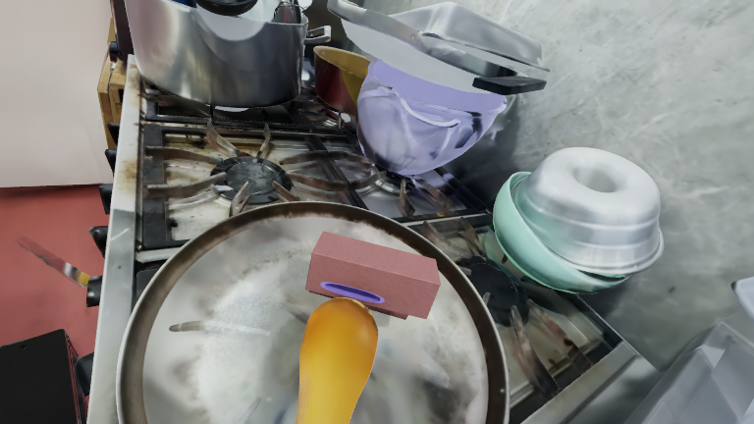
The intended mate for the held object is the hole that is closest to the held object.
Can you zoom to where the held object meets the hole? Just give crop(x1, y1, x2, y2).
crop(260, 204, 480, 424)
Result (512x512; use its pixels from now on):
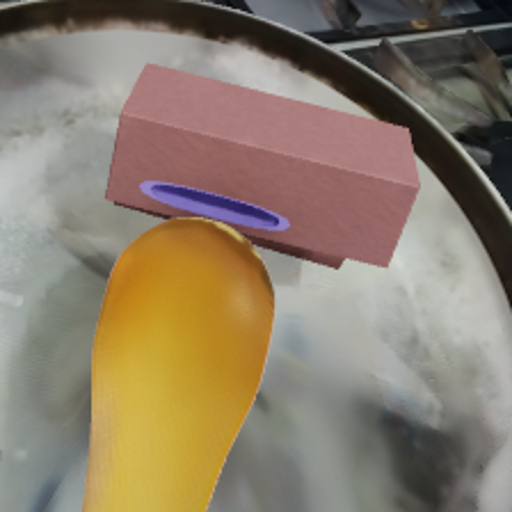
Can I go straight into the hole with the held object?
Not yet. Tilt the held object's rear end 2° away from the camera, pivoting on its leading end. Shift the held object 4 mm towards the camera. Then push it straight in.
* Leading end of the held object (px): (210,223)
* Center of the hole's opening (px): (214,206)
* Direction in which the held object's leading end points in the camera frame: [0.06, -0.35, 0.94]
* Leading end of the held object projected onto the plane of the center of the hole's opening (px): (212,214)
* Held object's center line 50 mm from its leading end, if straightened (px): (179,355)
